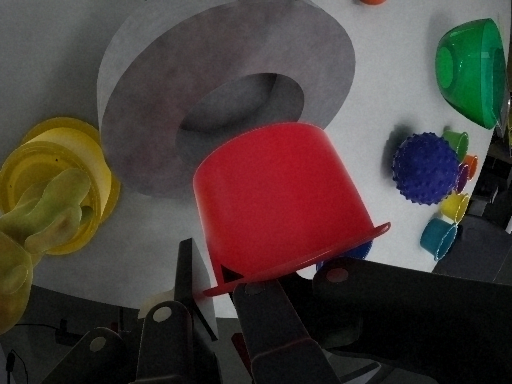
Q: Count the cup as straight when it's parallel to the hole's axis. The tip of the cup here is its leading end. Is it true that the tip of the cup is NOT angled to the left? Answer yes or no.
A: yes
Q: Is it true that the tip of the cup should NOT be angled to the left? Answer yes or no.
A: no
